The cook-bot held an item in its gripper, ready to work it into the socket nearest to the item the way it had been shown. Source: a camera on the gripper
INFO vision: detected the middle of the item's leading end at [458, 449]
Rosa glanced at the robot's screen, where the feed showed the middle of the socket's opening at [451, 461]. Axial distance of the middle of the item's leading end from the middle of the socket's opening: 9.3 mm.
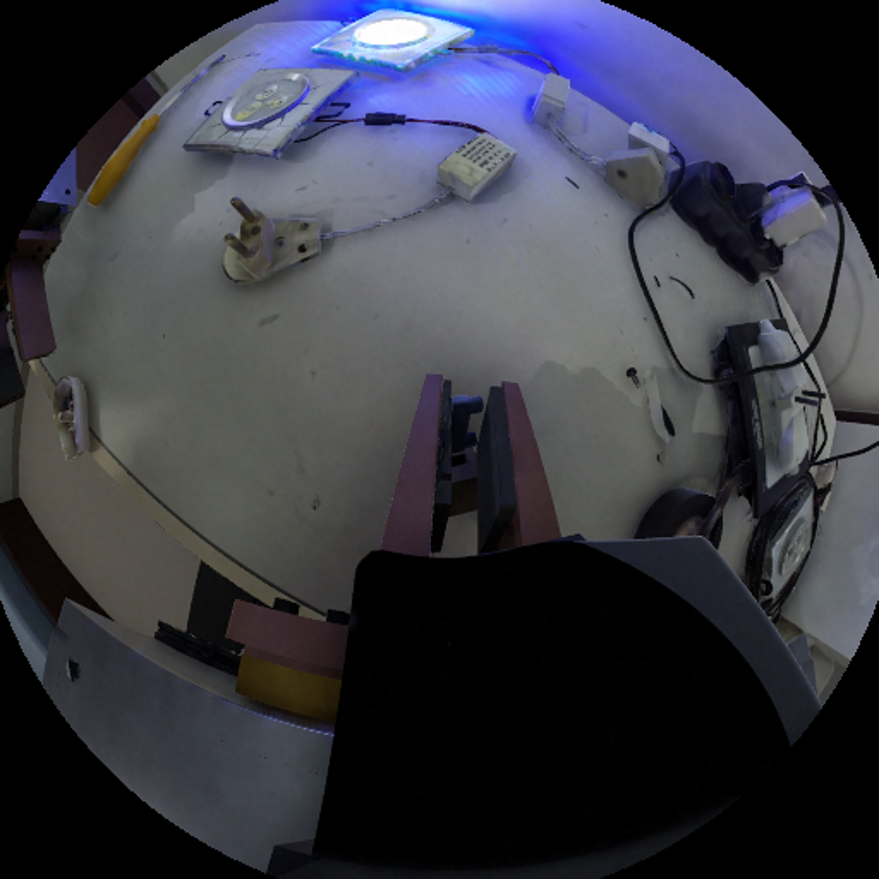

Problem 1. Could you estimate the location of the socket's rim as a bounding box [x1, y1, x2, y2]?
[434, 452, 469, 470]

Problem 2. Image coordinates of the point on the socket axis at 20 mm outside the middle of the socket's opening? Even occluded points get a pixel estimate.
[444, 410]

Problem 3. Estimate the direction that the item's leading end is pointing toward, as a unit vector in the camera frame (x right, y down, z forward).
[-0.07, 0.78, 0.62]

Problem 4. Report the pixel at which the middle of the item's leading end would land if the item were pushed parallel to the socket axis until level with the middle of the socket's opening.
[461, 472]

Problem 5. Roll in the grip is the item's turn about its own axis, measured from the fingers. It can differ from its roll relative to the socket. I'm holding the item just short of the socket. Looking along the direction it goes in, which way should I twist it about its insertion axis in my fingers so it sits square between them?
Clockwise

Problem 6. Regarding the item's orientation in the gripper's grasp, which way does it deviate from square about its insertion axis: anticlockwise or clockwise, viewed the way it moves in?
Anticlockwise

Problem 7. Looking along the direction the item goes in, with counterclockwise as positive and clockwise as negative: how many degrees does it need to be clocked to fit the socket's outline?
-10°

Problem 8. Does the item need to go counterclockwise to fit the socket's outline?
No

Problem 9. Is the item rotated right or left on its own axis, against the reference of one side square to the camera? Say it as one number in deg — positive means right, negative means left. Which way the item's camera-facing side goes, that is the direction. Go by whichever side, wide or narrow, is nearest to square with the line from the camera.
+30

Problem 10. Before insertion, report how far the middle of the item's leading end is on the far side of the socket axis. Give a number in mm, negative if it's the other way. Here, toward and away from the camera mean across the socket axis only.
-6.4

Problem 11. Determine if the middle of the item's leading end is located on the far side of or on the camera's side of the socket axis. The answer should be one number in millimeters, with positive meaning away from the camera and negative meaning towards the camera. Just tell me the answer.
-6.4

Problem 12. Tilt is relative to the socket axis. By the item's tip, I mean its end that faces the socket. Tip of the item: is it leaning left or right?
Left.
